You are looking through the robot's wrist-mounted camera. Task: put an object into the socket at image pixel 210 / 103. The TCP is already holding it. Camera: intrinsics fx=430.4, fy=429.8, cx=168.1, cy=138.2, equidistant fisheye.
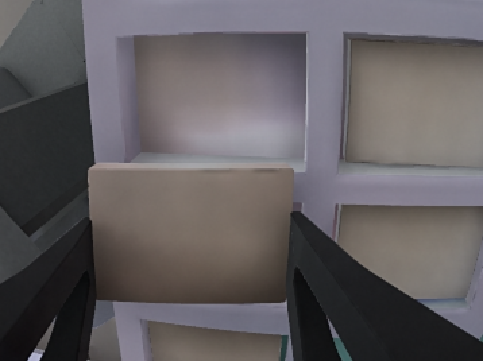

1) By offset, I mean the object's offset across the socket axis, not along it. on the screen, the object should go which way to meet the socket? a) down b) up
b
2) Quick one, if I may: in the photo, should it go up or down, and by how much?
Up, 32 mm
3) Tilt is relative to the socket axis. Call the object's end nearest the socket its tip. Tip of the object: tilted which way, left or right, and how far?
12° to the left
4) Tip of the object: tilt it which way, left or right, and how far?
12° to the right
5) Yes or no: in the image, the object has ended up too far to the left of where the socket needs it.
Yes
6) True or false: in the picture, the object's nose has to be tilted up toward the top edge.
True
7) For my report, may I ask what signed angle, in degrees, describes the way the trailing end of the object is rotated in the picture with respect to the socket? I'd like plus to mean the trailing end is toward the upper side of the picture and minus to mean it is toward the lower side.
+11°
